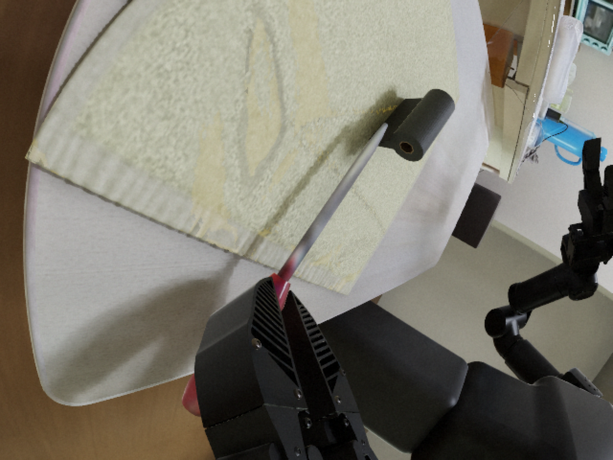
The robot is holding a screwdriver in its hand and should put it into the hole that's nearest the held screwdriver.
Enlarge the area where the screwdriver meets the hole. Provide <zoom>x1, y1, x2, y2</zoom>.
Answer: <zoom>330, 80, 430, 180</zoom>
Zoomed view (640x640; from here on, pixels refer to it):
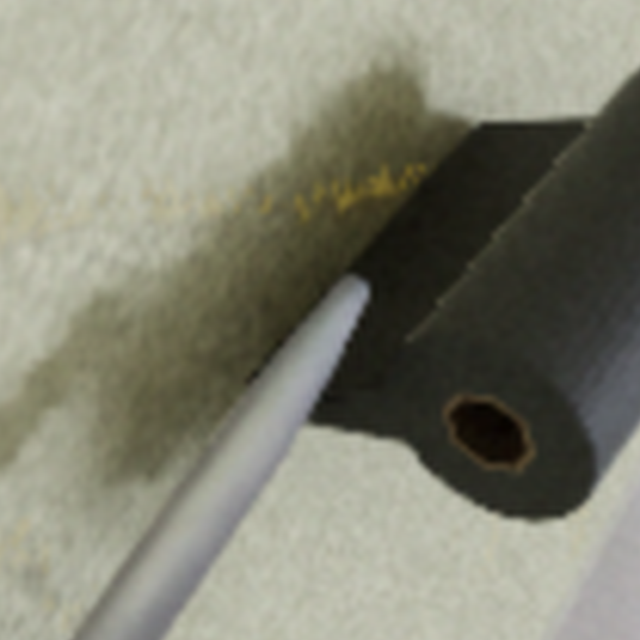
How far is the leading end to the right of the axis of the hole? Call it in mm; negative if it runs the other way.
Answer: -16.7
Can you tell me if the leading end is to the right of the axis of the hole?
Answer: No
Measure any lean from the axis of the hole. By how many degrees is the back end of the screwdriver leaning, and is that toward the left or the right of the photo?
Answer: 5.2°, toward the right.
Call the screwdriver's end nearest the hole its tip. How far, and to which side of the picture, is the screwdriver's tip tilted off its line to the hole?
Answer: 5.2° to the left
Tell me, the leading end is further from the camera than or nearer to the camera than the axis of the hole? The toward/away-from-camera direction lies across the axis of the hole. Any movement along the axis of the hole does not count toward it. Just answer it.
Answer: Nearer
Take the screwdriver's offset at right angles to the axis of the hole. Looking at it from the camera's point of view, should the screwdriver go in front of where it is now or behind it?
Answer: behind
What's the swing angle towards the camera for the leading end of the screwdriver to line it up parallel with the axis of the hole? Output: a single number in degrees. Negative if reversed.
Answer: -5.1
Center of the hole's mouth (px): [488, 431]
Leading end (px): [357, 284]
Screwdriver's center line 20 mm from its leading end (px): [242, 450]
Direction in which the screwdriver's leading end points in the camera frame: [0.56, -0.81, 0.17]
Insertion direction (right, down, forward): [0.62, -0.74, 0.26]
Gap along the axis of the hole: 2.4 mm
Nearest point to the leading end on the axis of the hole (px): [475, 448]
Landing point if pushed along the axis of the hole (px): [371, 268]
